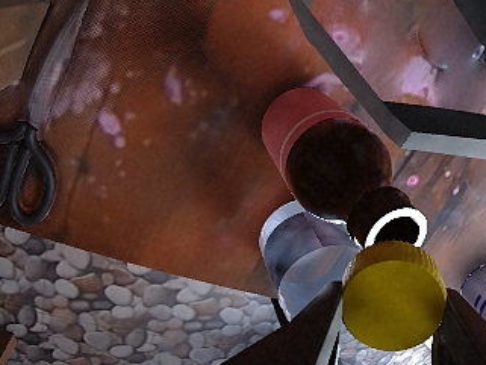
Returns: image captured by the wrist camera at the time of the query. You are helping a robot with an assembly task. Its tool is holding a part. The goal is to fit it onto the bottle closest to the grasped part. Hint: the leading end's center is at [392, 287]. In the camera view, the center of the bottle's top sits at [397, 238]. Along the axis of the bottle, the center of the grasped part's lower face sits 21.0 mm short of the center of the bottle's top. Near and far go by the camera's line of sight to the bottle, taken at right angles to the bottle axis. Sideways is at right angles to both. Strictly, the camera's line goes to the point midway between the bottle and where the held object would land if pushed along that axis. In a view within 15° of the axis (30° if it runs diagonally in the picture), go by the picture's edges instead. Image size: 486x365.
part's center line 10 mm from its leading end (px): [393, 302]
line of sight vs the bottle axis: 47.1°
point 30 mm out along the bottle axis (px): [442, 293]
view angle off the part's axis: 25.6°
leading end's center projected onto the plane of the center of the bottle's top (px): [364, 248]
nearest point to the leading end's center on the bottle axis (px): [427, 275]
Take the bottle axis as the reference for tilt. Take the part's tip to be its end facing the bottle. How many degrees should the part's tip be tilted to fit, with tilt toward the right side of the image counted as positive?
-11.3°
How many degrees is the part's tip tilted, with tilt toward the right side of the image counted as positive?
11.3°
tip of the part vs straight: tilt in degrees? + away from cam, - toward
+31.0°
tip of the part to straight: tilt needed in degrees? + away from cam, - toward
-31.0°
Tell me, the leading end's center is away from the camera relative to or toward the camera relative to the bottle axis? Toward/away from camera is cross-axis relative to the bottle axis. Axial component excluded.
toward
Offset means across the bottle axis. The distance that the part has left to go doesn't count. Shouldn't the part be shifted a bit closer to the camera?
No
